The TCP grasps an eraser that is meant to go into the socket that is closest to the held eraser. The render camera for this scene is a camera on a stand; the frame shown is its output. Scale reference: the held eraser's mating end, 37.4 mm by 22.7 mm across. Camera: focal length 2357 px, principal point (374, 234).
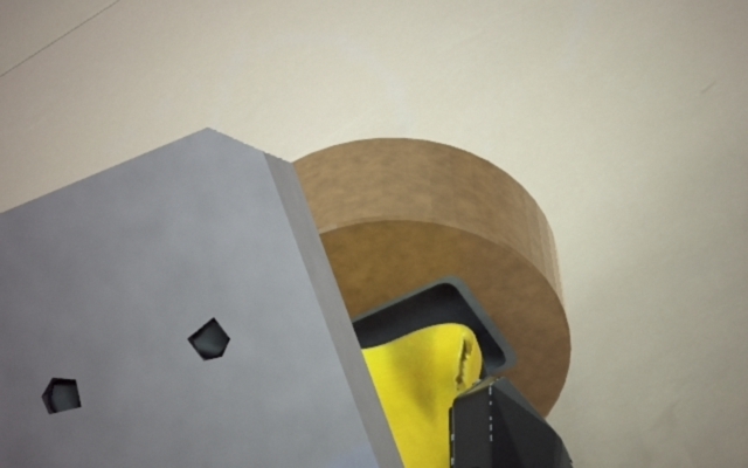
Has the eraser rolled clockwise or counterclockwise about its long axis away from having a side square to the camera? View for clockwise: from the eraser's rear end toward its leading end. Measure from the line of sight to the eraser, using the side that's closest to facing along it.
Counterclockwise
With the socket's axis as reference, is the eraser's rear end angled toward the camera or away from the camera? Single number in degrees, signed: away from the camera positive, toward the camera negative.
-3.2
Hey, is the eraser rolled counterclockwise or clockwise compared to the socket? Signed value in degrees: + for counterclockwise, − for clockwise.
-12.1
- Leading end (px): (393, 380)
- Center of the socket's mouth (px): (392, 360)
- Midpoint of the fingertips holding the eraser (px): (379, 428)
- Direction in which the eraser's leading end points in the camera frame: [-0.06, -0.56, 0.82]
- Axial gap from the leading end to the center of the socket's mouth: 6.1 mm
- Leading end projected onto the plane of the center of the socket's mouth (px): (392, 359)
